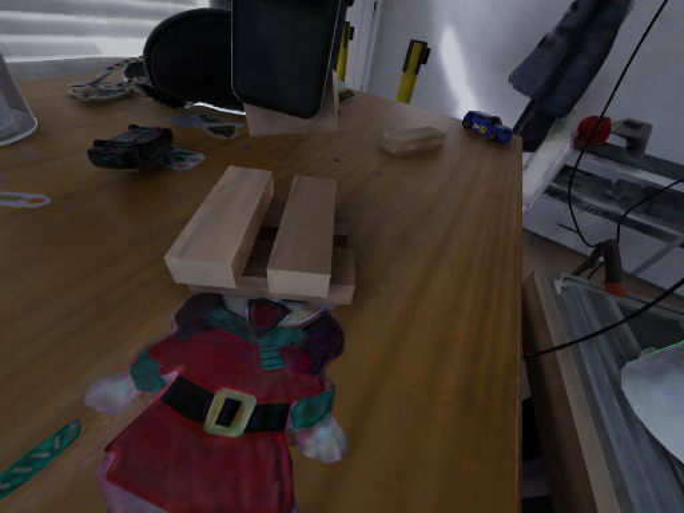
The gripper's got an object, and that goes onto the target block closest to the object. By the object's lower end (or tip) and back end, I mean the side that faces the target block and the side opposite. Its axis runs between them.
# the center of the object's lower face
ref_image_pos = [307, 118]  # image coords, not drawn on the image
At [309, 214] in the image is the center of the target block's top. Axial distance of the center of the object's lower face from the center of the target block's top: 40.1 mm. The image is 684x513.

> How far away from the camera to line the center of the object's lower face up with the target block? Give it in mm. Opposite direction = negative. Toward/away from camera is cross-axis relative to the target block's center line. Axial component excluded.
-9.6
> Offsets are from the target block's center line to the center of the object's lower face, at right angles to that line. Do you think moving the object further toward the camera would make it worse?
No
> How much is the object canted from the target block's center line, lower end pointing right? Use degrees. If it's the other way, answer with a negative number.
10
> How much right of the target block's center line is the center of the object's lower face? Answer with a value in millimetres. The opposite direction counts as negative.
-2.7
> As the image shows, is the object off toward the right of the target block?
No
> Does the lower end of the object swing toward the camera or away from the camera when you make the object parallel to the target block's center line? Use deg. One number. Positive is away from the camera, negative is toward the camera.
11
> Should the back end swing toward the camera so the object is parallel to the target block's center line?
yes
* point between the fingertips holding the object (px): [294, 122]
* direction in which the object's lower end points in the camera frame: [0.05, 0.83, 0.56]
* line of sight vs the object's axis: 84°
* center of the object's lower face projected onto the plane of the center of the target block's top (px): [304, 202]
